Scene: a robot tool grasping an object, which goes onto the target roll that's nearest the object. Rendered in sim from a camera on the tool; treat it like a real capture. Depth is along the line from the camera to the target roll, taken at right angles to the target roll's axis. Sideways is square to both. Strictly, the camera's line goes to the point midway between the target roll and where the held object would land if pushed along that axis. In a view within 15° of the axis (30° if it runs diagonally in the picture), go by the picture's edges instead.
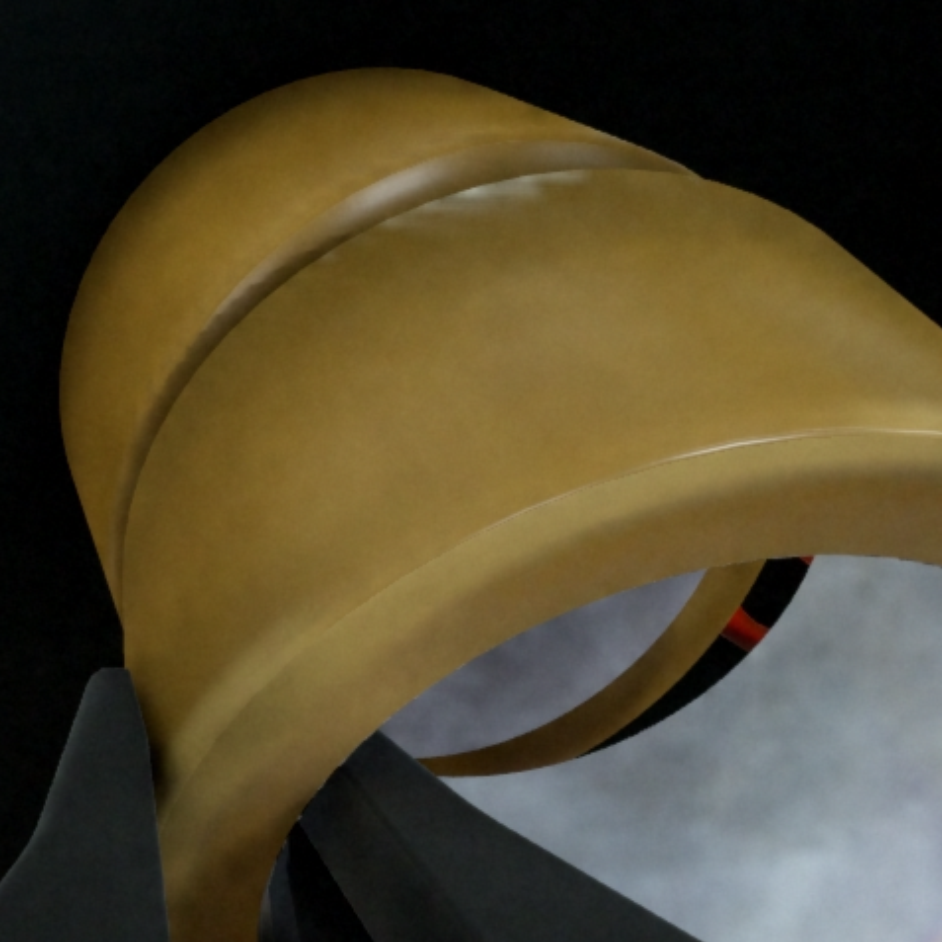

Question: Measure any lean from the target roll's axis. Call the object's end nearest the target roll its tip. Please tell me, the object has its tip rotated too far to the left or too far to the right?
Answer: Too far to the right.

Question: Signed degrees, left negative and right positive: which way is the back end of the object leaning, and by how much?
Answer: -12°

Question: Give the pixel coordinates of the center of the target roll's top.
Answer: [489, 523]

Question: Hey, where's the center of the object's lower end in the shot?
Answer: [528, 562]

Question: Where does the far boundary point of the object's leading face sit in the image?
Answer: [703, 752]

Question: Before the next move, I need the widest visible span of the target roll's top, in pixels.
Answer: 770 px

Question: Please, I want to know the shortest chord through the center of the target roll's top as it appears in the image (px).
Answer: 598 px

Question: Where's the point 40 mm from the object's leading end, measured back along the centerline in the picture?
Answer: [651, 827]

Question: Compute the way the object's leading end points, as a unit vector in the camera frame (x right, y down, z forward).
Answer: [-0.15, -0.60, 0.79]

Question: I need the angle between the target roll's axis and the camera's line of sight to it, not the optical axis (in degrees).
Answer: 39°

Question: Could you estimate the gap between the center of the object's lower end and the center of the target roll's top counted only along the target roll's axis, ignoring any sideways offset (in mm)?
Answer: 10.9 mm

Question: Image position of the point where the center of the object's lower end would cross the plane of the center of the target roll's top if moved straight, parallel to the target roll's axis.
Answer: [489, 520]
